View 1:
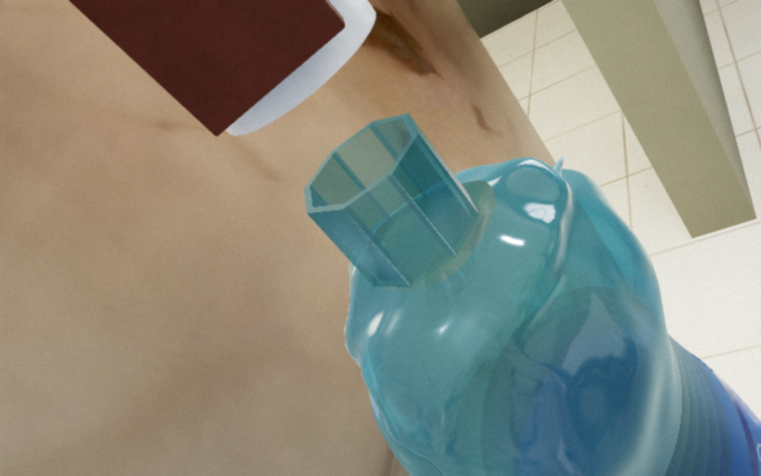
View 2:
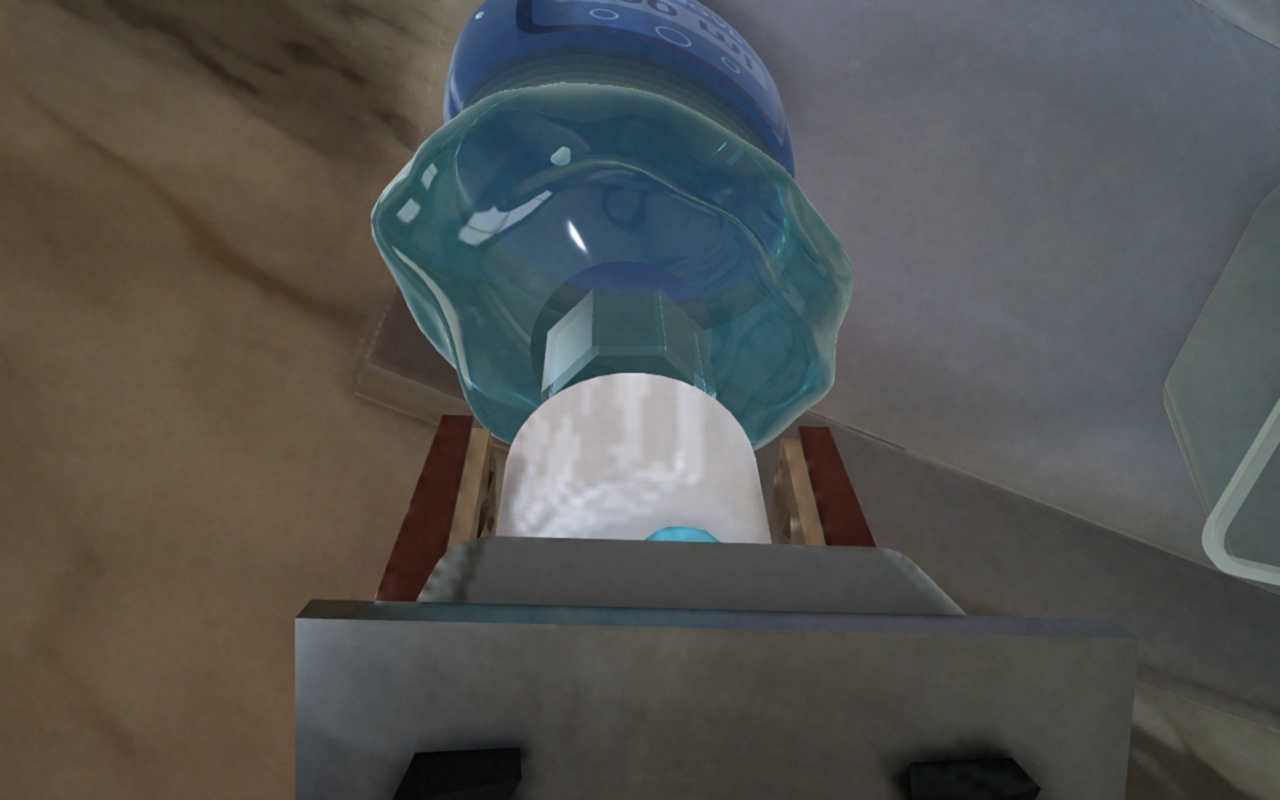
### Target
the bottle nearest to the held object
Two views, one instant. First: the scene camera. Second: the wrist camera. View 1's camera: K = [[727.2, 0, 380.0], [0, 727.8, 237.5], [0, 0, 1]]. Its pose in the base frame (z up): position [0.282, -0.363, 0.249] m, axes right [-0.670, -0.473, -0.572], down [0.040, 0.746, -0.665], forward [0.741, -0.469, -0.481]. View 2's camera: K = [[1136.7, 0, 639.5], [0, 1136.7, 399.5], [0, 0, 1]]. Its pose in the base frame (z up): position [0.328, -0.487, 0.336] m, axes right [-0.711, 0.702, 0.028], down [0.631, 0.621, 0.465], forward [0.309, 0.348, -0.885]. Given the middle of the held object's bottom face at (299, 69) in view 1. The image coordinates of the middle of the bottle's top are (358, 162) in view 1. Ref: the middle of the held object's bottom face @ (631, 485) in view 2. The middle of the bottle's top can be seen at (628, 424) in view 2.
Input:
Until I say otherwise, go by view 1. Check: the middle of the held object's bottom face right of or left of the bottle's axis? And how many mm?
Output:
2.1 mm right
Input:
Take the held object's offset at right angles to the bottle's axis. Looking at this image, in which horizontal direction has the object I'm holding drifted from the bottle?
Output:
To the right.
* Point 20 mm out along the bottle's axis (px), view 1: (286, 74)
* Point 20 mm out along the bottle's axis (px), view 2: (631, 503)
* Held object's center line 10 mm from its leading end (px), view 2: (632, 533)
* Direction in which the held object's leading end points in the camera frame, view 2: [-0.02, -0.47, 0.88]
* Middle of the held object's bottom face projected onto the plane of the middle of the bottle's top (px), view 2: (628, 410)
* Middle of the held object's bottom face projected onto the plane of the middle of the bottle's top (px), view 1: (368, 155)
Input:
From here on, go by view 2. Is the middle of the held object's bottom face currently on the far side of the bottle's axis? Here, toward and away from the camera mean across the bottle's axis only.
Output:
No
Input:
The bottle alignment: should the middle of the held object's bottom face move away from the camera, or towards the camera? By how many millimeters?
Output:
2.1 mm away
